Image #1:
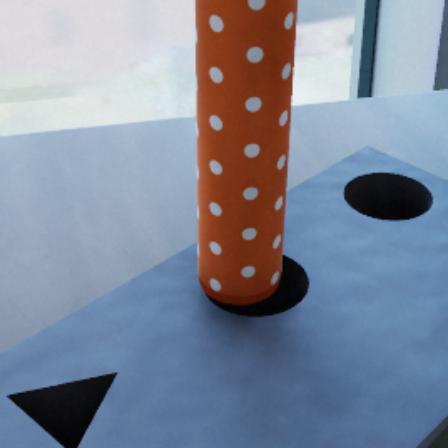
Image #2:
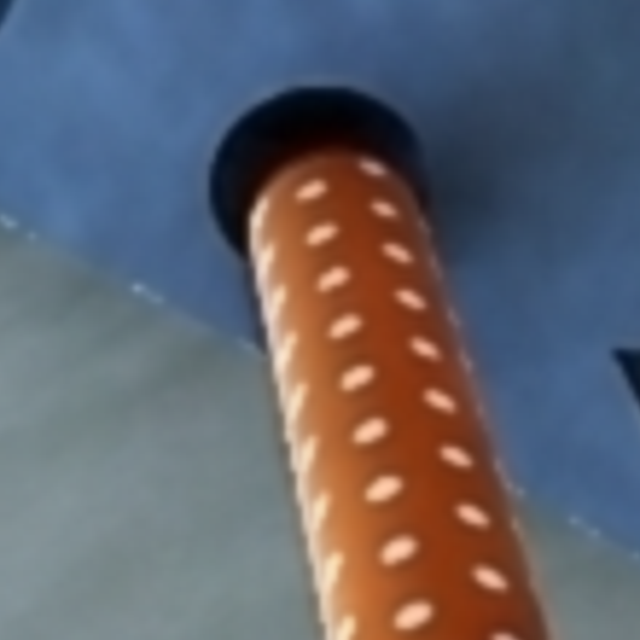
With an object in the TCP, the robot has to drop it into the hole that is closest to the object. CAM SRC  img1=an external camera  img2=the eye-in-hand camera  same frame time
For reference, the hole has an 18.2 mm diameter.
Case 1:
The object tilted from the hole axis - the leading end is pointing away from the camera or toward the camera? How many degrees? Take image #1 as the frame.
Away, 3°
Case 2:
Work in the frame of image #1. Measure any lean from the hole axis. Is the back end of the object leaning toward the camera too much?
Yes
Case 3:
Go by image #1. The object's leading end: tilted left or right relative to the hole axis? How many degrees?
Left, 1°
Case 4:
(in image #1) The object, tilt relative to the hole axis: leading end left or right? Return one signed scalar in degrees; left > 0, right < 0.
1
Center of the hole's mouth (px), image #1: (256, 281)
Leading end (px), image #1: (239, 279)
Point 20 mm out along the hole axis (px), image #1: (257, 182)
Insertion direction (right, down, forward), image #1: [-0.05, 0.86, 0.51]
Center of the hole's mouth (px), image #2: (319, 186)
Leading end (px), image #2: (333, 221)
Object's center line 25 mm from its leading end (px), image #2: (370, 367)
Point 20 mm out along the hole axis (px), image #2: (336, 306)
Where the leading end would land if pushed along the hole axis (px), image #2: (332, 215)
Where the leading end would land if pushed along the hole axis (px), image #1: (239, 283)
